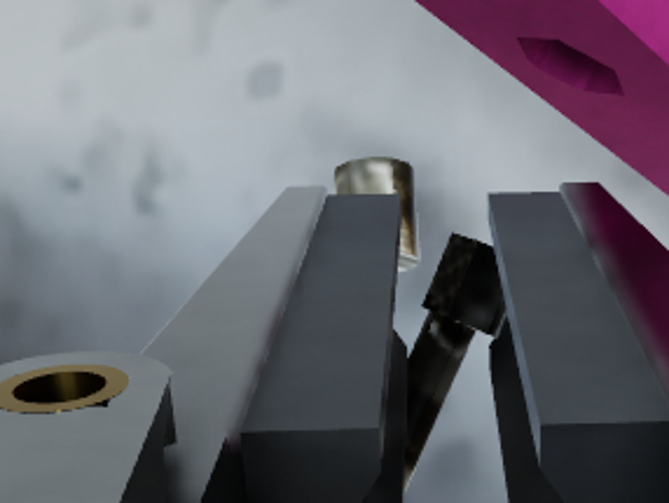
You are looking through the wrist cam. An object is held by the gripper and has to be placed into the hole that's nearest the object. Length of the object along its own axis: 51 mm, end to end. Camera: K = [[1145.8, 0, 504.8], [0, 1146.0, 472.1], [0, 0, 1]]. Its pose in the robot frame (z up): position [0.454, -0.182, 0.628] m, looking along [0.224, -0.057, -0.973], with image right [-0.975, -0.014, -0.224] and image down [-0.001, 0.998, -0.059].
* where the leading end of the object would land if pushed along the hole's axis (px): (566, 70)
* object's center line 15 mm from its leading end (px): (435, 378)

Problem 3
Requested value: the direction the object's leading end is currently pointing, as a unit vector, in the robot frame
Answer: [-0.40, -0.91, 0.04]
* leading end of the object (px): (491, 248)
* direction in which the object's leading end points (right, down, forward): [0.40, -0.91, -0.08]

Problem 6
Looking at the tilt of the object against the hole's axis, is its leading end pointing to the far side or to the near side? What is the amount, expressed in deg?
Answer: 3° to the near side

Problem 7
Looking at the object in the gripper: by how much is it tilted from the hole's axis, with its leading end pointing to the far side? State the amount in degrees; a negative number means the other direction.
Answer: -3

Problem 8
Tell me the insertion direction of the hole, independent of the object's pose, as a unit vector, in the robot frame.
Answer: [-0.39, -0.92, 0.00]

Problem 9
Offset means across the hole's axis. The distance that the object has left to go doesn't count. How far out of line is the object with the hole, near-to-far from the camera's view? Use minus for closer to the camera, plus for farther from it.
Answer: +2.0 mm
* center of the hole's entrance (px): (571, 66)
